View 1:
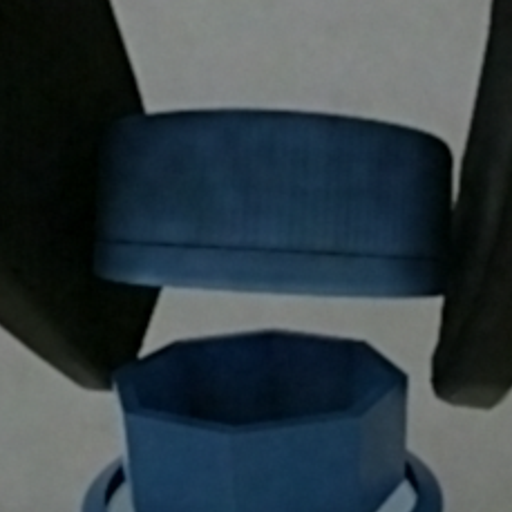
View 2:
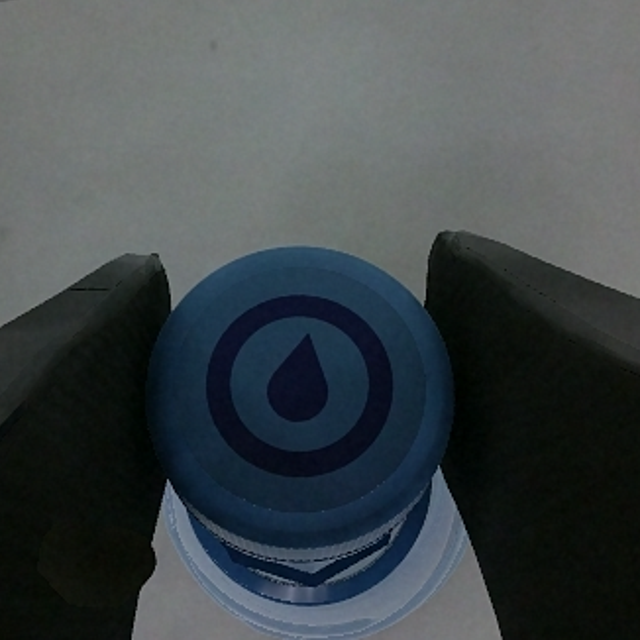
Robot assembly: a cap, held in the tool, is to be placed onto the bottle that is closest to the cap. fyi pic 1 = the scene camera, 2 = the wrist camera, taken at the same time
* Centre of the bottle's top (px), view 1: (255, 371)
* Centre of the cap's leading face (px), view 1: (271, 279)
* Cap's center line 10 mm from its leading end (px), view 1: (276, 166)
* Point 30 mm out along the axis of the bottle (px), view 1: (227, 6)
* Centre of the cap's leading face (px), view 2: (299, 415)
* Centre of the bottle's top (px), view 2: (300, 471)
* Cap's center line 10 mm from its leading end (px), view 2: (299, 390)
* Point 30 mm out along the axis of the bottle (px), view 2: (278, 474)
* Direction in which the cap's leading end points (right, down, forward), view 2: [0.01, 0.43, 0.90]
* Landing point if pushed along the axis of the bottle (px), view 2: (302, 418)
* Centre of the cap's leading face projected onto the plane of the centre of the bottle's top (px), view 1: (275, 348)

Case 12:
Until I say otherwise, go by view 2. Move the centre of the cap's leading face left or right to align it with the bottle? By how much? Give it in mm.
Left, 0.3 mm

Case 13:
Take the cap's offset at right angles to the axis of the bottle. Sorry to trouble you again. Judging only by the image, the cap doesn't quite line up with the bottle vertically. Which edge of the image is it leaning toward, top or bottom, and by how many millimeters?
Top, 6.1 mm

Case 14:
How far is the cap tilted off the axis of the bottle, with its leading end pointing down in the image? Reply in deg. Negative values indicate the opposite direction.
10

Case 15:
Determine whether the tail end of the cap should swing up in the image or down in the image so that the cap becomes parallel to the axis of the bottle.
Down

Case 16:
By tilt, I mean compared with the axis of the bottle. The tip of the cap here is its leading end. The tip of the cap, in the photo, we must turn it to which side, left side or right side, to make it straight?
right

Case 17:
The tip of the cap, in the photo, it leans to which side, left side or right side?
left

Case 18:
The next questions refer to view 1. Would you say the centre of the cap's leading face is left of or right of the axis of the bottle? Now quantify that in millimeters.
Right, 1.9 mm

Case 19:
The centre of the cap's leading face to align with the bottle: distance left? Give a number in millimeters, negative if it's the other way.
1.9

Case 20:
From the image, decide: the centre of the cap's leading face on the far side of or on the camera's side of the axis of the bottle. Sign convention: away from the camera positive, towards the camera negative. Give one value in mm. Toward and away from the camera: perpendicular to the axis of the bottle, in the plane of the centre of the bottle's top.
5.9

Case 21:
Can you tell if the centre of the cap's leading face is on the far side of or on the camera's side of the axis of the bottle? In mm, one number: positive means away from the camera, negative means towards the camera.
5.9
